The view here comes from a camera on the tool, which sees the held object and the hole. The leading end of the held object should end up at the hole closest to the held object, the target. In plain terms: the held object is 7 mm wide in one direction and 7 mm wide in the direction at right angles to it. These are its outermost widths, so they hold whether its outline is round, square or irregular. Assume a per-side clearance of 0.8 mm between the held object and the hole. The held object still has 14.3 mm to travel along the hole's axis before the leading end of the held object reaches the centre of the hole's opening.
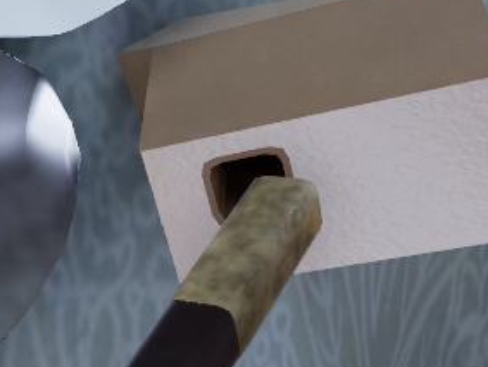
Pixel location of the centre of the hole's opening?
(249, 187)
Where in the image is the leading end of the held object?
(291, 198)
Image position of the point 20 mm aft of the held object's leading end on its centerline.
(212, 316)
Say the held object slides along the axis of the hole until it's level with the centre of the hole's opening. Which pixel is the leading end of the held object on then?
(287, 132)
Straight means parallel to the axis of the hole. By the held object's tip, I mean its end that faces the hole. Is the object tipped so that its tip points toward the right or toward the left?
Its tip points toward the right.
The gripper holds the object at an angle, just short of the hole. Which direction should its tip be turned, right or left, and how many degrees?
Left, 23.0 degrees
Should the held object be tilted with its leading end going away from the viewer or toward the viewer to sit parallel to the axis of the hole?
away
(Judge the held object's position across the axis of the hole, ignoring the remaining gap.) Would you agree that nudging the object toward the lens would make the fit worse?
Yes
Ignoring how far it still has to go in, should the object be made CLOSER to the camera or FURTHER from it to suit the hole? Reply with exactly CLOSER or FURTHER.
FURTHER
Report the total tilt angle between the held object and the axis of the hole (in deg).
23.4°
